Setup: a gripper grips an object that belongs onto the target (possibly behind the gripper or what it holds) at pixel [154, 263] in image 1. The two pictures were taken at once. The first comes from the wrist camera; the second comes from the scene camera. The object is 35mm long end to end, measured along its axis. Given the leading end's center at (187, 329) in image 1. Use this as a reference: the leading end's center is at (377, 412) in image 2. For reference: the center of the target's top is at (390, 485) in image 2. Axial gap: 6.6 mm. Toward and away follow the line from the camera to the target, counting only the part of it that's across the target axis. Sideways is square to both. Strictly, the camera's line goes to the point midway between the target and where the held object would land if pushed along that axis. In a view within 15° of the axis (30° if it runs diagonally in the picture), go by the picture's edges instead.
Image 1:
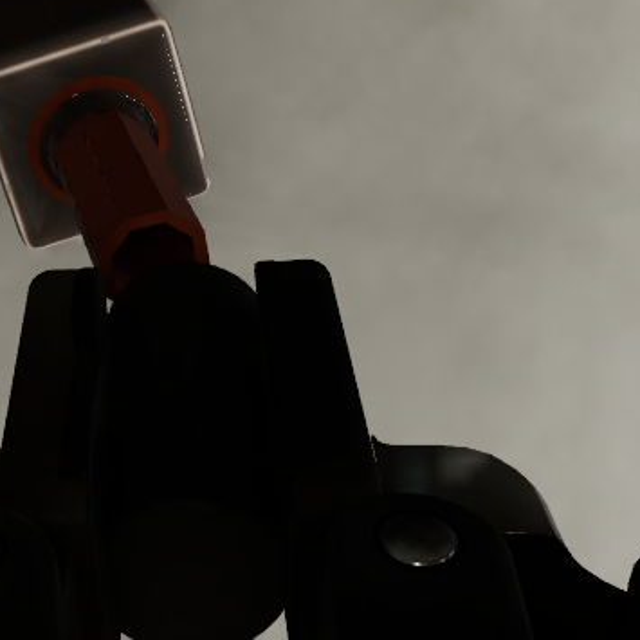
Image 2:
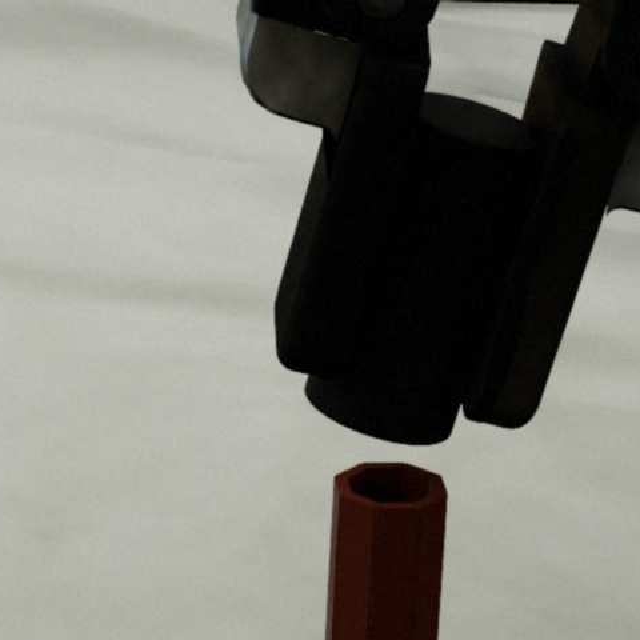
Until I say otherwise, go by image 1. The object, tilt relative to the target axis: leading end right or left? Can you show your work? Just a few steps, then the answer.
Leading end at (187, 329)
30 mm back along its center line: (189, 538)
If it were straight, that would be at (275, 515)
The difference has a component of 87.5 px left
At about 11.9 px/mm, that's 87.5 / 11.9 = 7.4 mm
Its tail end leans asin(7.4 / 30) = 14° that way, so its leading end points right
=> right
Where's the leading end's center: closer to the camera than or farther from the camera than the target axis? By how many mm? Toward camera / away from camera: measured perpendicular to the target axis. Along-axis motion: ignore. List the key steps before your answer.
Image 1: leading end at (187, 329), target at (154, 263)
Image 2: leading end at (377, 412), target at (390, 485)
Let g be the gap along the axis, d the offset away from image 1's camera, and s the offset to the right in image 1
s ≈ 0.2 mm
In image 1 it looks 7.6 mm out along the axis: 0.52 g + 0.85 d = 7.6
In image 2 it looks 7.9 mm out along the axis: 0.91 g + 0.38 d - 0.15 s = 7.9
Solving: g = 6.7 mm, d = 4.8 mm
=> 4.8 mm farther
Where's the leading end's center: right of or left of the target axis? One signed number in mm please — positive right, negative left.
0.2
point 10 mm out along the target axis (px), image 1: (177, 310)
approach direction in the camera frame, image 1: [-0.19, -0.34, 0.92]
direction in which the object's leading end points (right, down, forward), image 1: [0.05, -0.41, 0.91]
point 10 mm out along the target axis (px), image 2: (395, 401)
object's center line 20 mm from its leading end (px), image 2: (431, 247)
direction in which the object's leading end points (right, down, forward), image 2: [-0.26, 0.89, 0.38]
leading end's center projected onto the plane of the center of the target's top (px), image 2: (373, 467)
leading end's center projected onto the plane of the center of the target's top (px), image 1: (172, 297)
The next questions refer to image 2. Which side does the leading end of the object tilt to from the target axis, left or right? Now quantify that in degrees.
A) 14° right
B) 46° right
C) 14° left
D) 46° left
C
